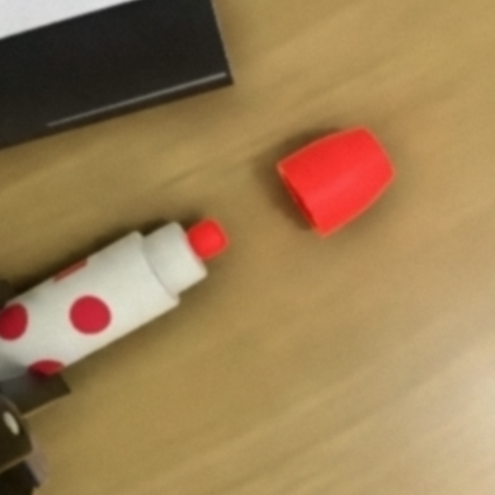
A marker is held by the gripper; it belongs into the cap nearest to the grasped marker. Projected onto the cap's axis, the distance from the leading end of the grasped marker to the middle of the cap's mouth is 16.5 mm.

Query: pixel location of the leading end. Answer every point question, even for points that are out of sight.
(221, 230)
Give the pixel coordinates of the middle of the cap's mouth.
(299, 200)
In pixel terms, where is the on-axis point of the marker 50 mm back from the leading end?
(16, 345)
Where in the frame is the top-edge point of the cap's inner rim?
(282, 172)
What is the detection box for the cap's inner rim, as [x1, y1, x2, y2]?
[282, 172, 317, 228]
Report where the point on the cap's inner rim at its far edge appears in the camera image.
(297, 201)
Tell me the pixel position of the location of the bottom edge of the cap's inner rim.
(317, 229)
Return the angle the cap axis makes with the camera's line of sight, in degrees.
85°
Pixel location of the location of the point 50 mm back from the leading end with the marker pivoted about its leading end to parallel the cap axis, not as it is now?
(16, 345)
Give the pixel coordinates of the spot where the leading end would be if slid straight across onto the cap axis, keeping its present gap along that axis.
(229, 242)
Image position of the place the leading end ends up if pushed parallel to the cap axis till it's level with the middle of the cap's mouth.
(291, 188)
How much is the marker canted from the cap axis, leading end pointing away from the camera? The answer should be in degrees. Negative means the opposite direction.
0
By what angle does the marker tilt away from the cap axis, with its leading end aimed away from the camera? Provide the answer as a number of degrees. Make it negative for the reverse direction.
0
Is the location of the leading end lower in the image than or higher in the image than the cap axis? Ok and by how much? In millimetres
Higher, 3 mm
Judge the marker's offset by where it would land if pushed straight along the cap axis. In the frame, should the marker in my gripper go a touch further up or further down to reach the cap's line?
down
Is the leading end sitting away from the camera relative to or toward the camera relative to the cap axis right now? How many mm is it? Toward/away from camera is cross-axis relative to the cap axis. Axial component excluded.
Unclear from this view: somewhere between 7 mm toward and 9 mm away. I'd look again from closer, or from another side.
